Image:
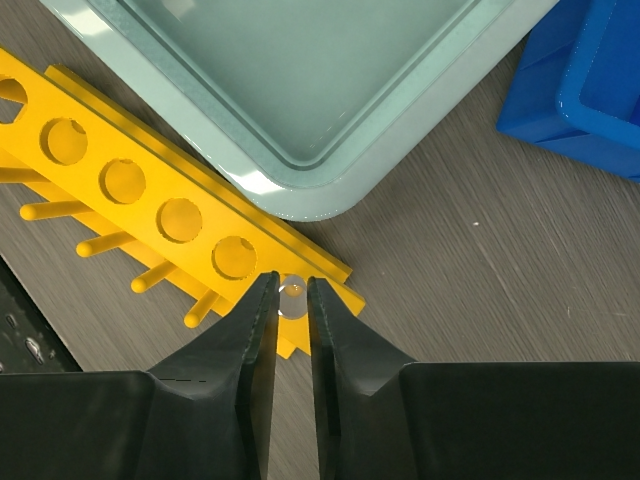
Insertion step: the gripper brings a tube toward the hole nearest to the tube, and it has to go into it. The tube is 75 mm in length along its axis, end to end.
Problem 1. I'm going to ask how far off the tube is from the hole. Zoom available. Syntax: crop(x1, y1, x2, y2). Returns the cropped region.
crop(260, 250, 360, 350)
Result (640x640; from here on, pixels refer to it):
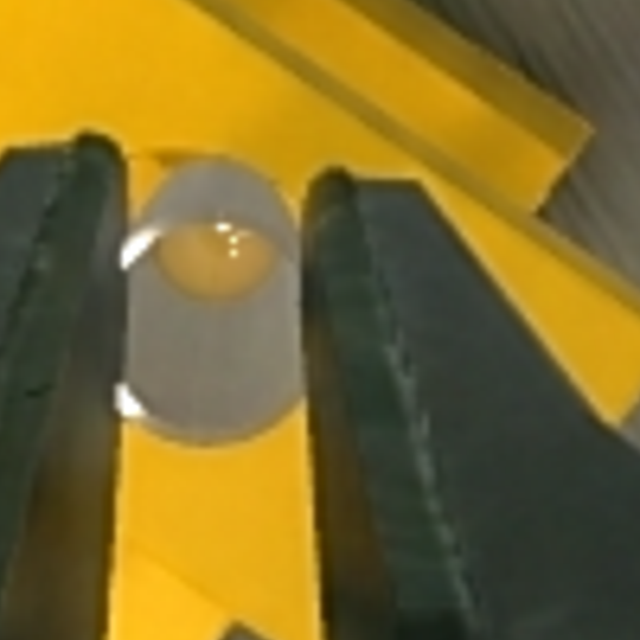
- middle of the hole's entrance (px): [178, 289]
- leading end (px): [217, 231]
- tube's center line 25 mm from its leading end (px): [215, 255]
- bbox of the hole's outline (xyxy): [37, 151, 318, 425]
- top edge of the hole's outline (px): [176, 151]
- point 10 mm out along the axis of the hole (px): [174, 323]
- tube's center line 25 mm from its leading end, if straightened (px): [210, 316]
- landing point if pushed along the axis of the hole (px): [218, 221]

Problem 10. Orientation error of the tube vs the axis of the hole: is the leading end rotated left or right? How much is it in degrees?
0.7° left

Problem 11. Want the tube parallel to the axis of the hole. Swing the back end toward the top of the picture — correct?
no

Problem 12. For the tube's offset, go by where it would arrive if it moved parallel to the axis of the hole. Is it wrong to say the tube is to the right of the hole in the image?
No

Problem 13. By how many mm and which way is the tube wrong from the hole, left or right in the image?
3.1 mm right

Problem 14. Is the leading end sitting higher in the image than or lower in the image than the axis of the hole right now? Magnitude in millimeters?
5.3 mm higher

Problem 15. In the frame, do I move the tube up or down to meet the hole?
down
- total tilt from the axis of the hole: 9.5°
